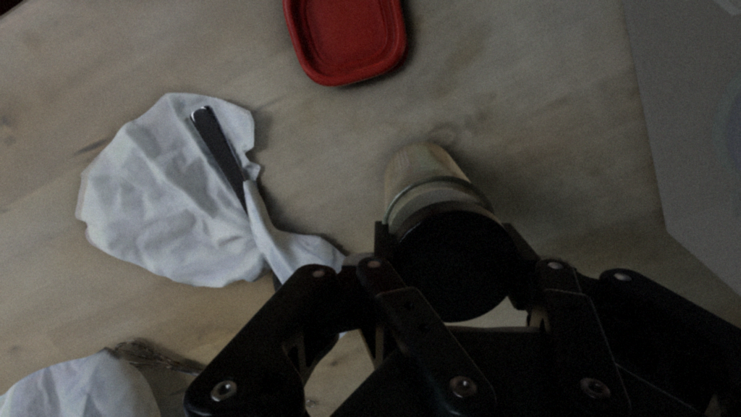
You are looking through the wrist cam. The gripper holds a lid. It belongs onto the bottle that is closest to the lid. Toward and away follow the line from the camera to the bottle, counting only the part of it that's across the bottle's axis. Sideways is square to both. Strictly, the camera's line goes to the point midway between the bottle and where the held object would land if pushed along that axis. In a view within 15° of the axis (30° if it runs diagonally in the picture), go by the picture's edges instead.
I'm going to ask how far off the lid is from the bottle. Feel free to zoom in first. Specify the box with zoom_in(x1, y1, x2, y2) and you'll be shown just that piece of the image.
zoom_in(350, 110, 590, 350)
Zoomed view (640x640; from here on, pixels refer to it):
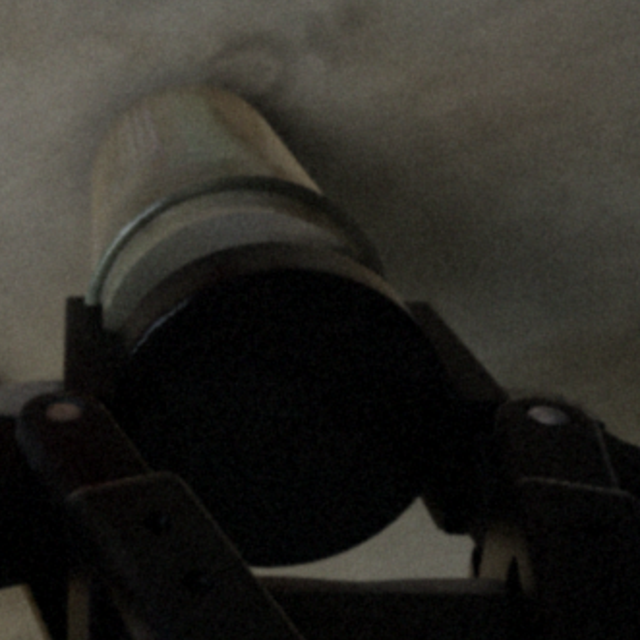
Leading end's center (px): [262, 391]
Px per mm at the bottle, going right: 6.4
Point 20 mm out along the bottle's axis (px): [265, 411]
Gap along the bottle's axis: 4.0 mm
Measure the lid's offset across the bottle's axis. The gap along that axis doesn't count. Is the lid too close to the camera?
No.
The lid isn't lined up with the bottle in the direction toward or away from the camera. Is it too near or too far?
Too far
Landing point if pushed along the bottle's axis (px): [258, 379]
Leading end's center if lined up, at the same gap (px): [247, 359]
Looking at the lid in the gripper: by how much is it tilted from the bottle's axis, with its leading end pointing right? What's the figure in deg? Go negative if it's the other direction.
-0.3
